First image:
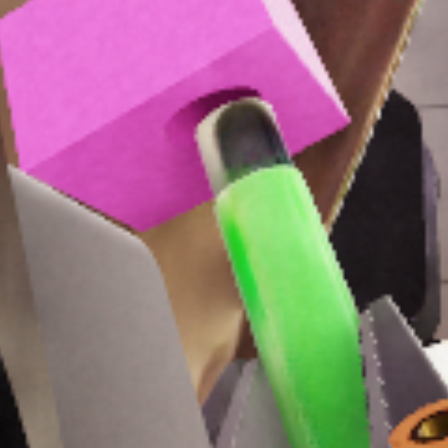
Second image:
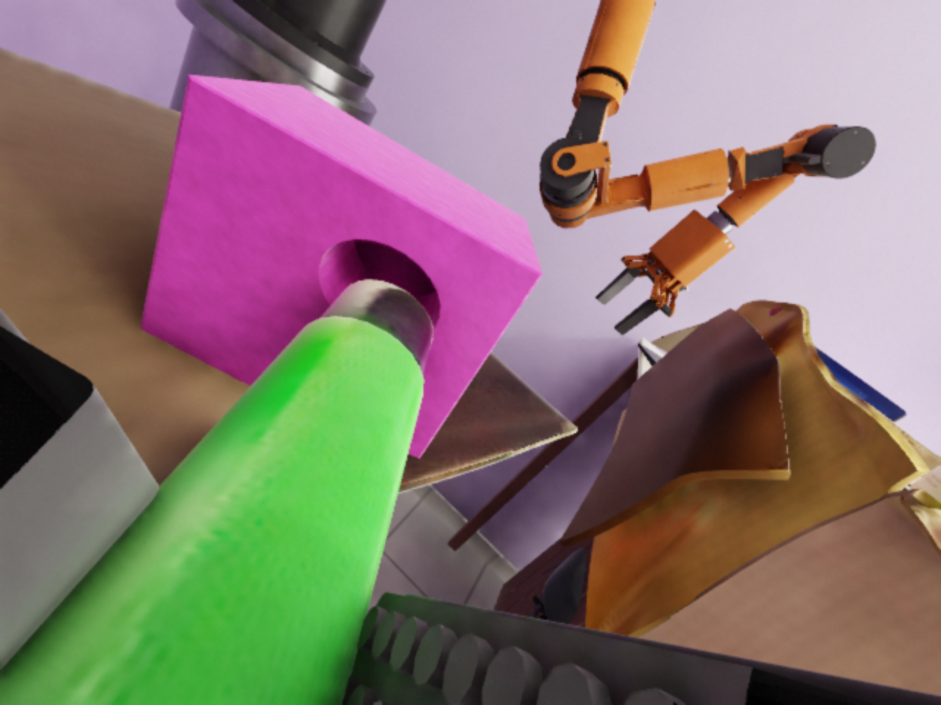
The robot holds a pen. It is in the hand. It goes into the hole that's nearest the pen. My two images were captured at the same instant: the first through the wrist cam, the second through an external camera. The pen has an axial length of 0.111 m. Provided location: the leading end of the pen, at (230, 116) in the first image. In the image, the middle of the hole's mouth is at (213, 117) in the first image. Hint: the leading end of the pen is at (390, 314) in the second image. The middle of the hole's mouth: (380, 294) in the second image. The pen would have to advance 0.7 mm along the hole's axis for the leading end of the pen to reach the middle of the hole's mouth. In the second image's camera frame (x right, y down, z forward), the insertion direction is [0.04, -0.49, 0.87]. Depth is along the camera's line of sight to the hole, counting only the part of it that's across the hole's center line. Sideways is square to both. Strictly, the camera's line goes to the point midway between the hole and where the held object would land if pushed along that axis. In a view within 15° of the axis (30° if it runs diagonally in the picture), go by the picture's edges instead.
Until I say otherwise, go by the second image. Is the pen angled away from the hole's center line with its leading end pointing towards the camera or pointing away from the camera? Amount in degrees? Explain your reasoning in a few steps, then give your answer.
Leading end at (390, 314)
50 mm back along its center line: (281, 518)
If it were straight, that would be at (287, 527)
The difference has a component of 5.5 px towards the camera
At about 6.79 px/mm, that's 5.5 / 6.79 = 0.8 mm
Its rear end leans asin(0.8 / 50) = 1° that way, so its leading end points away from the camera
So: 1° away
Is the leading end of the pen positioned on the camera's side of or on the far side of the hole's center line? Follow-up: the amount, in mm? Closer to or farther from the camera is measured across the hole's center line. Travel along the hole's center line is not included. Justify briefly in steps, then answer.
The second image: leading end at (390, 314), hole at (380, 294)
The first image: leading end at (230, 116), hole at (213, 117)
Let g be the gap along the axis, d the offset away from the second image's camera, and s the offset to the right in the second image
s ≈ 3.4 mm
In the second image it looks 2.4 mm out along the axis: 0.43 g + 0.9 d - 0.04 s = 2.4
In the first image it looks 1.4 mm out along the axis: 0.84 g + 0.53 d - 0.14 s = 1.4
Solving: g = 0.7 mm, d = 2.5 mm
So: 2.5 mm to the far side
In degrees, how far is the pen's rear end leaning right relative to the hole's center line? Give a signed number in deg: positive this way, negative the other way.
-1
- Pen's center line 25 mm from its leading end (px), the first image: (263, 208)
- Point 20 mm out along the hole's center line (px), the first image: (239, 188)
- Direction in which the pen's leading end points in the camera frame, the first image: [-0.29, -0.75, 0.59]
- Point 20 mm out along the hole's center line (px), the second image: (352, 342)
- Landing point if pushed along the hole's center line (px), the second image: (390, 312)
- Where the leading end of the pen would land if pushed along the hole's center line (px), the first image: (230, 114)
